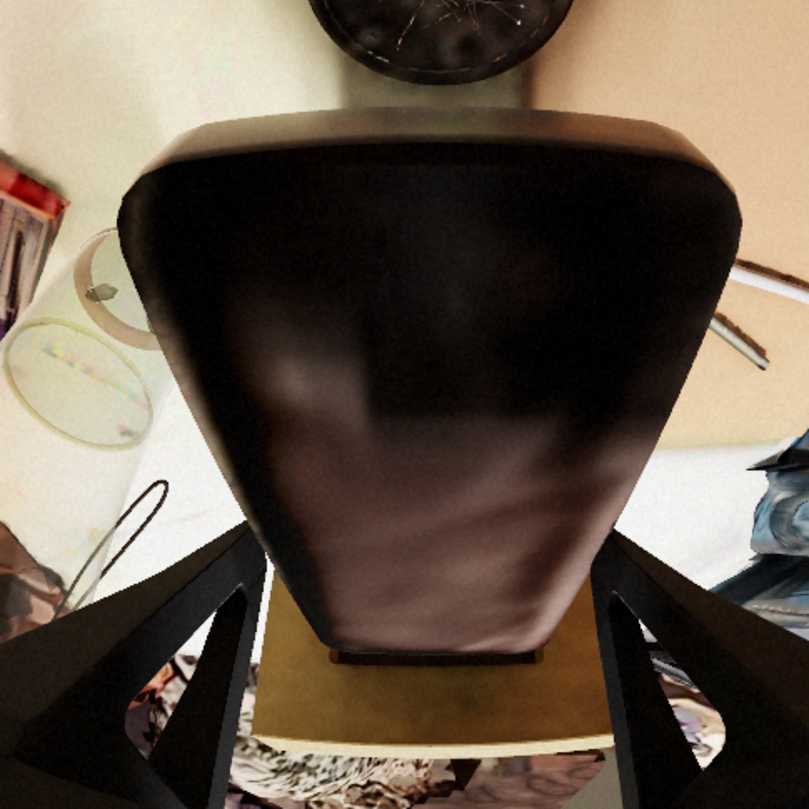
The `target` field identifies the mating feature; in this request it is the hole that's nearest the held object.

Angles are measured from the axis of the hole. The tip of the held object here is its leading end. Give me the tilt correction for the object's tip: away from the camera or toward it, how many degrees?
Toward the camera, 2°

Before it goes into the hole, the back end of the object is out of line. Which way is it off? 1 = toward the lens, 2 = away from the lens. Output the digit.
1

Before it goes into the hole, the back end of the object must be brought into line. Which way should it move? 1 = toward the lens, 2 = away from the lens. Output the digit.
2

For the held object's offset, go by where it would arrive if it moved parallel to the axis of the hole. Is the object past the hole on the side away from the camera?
No

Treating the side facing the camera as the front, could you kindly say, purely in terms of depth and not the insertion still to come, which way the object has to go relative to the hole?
Toward the back

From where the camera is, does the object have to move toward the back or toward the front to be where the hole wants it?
back
